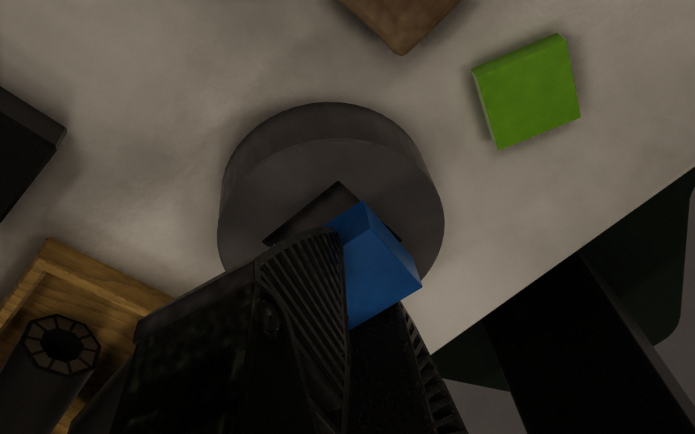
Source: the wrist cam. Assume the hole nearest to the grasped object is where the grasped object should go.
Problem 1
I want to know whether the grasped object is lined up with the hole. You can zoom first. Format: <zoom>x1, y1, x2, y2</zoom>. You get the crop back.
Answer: <zoom>130, 90, 470, 430</zoom>
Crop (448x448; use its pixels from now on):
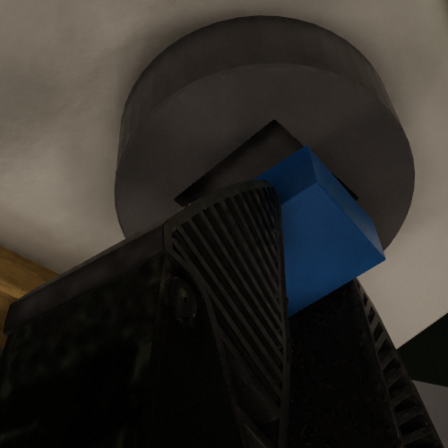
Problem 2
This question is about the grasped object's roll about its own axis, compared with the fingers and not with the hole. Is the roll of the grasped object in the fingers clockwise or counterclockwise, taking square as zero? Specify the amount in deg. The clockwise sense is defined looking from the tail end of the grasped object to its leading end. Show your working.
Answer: Across its leading end, its midline runs from (241, 246) to (341, 183)
Square in the fingers, that would run from (241, 246) to (341, 184)
So it's rolled about 1° counterclockwise
Answer: Counterclockwise, 1 degree
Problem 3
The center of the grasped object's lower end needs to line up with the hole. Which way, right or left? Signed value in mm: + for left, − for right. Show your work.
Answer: Leading end at (290, 215), hole at (267, 198)
Gap along the axis ≈ 6.8 mm
Pushed straight in, it lands at (286, 195)
Its miss has a component of 19.2 px right
Scale that way ≈ 4.93 px/mm
Offset = 19.2 / 4.93 = 3.9 mm
Answer: +3.9
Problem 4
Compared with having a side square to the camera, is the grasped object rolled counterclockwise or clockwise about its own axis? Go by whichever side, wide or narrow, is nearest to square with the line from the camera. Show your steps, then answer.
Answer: Across its leading end, its midline runs from (241, 246) to (341, 183)
Square to the camera, that would run from (230, 228) to (350, 203)
So it's rolled about 25° counterclockwise
Answer: Counterclockwise
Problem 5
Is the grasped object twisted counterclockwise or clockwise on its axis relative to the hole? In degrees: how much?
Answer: Clockwise, 6 degrees
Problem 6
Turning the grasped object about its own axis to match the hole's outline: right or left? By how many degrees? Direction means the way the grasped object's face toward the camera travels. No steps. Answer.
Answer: Left, 6 degrees
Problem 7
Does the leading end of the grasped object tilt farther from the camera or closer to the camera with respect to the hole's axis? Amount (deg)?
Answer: 0 degrees
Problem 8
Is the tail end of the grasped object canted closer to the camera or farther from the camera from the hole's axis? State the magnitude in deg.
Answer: 0 degrees
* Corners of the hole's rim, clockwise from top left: (172, 199), (274, 118), (359, 198), (261, 269)
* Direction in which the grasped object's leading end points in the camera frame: [-0.13, -0.57, 0.81]
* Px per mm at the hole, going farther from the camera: 3.9
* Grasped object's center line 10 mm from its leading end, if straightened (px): (297, 248)
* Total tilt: 1 degree
